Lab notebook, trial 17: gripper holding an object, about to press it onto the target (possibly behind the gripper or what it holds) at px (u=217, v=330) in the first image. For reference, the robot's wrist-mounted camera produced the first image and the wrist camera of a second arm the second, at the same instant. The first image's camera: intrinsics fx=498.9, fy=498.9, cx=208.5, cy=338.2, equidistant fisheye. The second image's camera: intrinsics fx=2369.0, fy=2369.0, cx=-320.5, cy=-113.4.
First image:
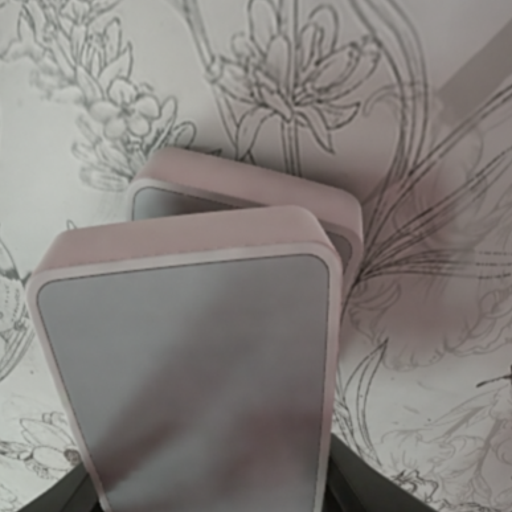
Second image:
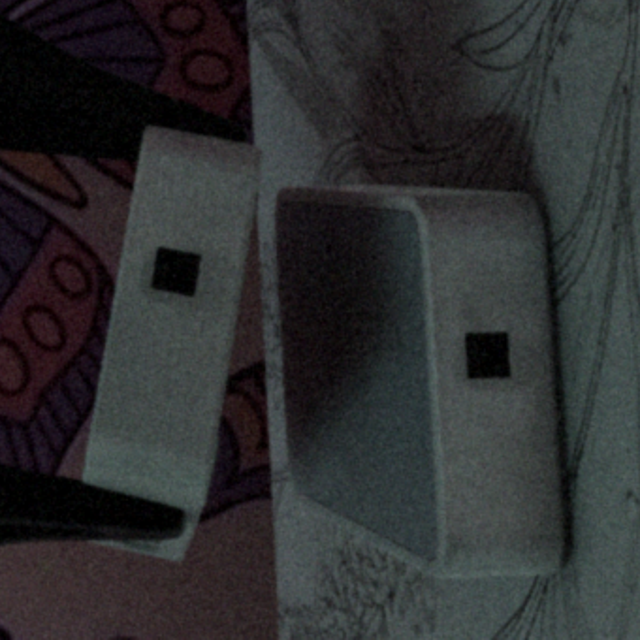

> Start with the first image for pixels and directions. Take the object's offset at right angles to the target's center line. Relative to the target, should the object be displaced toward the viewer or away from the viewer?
Away from the viewer
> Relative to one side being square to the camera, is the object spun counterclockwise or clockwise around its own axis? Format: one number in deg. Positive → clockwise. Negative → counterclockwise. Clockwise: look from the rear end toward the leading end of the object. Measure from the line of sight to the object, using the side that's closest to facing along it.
-5
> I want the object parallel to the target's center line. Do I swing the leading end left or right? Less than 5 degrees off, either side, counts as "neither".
Right
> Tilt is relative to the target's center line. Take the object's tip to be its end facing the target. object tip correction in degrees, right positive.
12
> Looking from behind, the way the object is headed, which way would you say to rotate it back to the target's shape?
Clockwise.
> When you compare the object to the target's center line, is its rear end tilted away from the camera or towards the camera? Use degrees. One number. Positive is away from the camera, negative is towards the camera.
-14
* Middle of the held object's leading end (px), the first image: (200, 377)
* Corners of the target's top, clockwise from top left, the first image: (124, 170), (373, 235), (279, 437), (117, 392)
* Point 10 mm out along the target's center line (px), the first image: (210, 353)
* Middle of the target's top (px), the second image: (348, 363)
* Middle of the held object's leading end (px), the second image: (223, 368)
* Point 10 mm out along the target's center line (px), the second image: (297, 364)
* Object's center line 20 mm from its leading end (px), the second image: (121, 347)
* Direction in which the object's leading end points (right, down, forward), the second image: [0.96, 0.17, -0.22]
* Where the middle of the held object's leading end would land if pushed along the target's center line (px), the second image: (342, 365)
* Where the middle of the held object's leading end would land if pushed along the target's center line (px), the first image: (217, 321)
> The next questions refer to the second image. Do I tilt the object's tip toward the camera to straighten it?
No.
